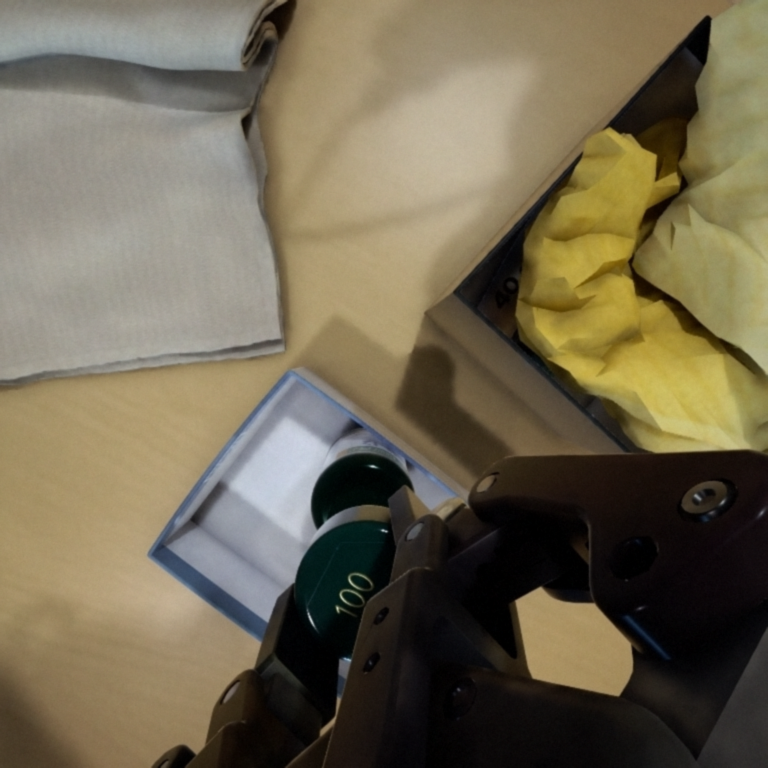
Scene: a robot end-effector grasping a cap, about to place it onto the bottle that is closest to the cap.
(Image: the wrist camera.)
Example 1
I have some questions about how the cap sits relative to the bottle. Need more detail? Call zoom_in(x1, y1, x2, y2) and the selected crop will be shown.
zoom_in(230, 330, 550, 650)
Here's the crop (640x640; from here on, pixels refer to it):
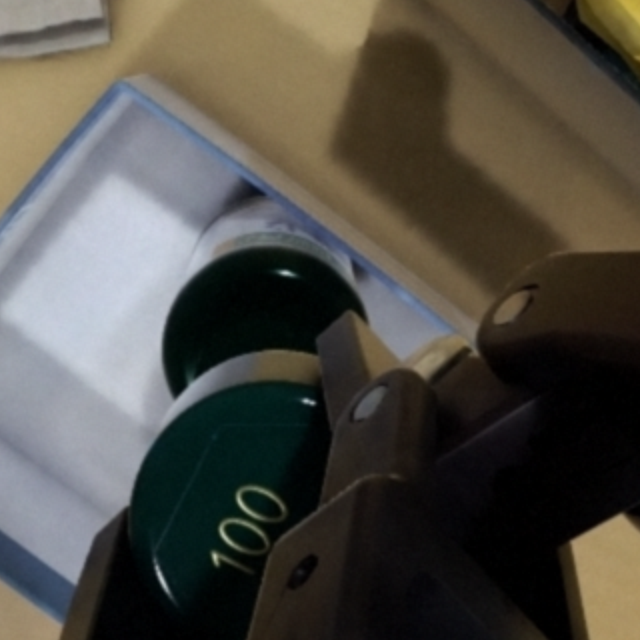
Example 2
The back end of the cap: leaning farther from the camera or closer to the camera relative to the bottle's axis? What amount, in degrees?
Closer, 2°
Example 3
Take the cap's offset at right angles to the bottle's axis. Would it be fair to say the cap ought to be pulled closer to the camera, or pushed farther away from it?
pushed
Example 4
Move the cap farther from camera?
Yes
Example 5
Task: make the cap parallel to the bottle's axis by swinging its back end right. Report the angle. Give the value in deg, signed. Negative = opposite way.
3
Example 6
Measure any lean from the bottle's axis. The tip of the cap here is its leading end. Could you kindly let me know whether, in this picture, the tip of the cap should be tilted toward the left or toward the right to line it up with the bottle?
The tip should be tilted toward the left.
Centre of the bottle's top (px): (265, 390)
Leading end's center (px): (279, 477)
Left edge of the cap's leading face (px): (150, 473)
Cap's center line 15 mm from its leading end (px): (274, 522)
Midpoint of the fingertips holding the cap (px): (267, 464)
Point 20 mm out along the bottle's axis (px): (264, 427)
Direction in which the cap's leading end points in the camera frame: [0.02, -0.04, 1.00]
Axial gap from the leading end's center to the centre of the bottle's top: 58.3 mm
